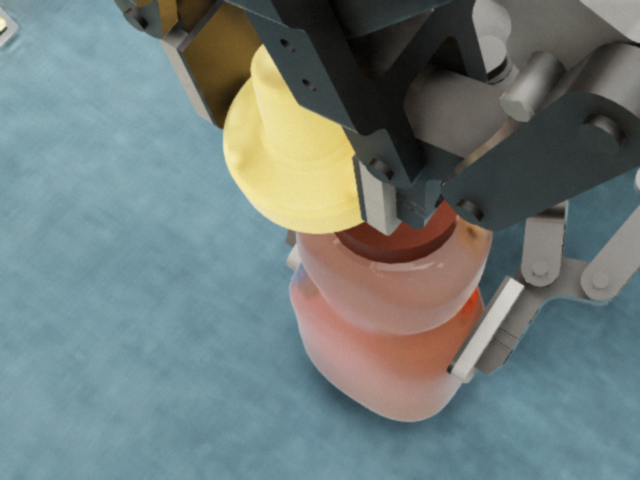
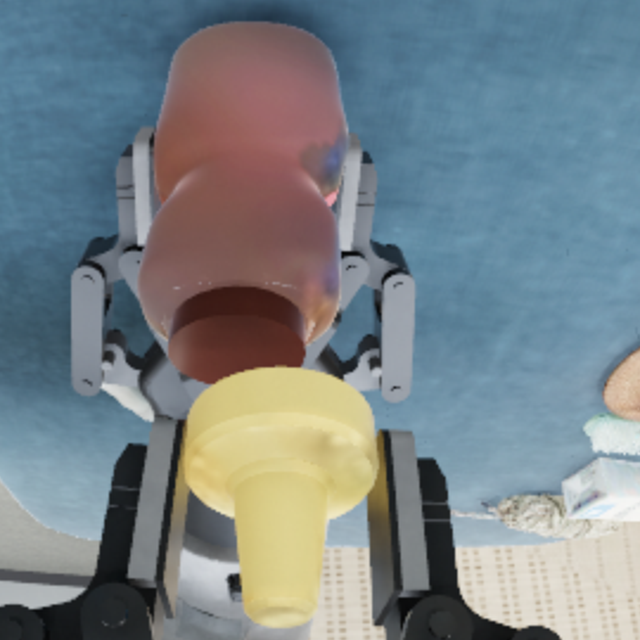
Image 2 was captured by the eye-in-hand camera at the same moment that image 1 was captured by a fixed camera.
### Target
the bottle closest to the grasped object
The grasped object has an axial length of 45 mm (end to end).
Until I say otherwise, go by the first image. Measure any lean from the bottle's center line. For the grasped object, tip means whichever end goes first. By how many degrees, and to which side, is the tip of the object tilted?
5° to the right
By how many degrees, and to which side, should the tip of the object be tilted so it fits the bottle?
5° to the left
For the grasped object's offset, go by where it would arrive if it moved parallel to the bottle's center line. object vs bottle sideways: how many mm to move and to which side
18 mm, right
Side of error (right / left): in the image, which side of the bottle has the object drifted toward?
Left
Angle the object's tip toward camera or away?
toward
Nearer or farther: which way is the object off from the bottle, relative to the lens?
Nearer
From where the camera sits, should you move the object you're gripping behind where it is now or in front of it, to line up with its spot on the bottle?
Behind
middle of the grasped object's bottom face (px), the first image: (322,151)
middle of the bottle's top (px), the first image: (393,188)
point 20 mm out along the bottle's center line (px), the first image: (396,148)
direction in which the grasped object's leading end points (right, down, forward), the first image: [0.13, 0.31, 0.94]
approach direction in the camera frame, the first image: [0.04, 0.45, 0.89]
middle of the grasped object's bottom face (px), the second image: (281,427)
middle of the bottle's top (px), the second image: (236,355)
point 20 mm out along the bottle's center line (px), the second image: (234,423)
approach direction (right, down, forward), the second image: [-0.01, -0.88, 0.48]
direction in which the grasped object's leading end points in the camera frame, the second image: [0.00, -0.78, 0.63]
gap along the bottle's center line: 29 mm
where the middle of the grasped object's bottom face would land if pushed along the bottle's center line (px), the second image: (281,322)
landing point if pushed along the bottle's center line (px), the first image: (326,209)
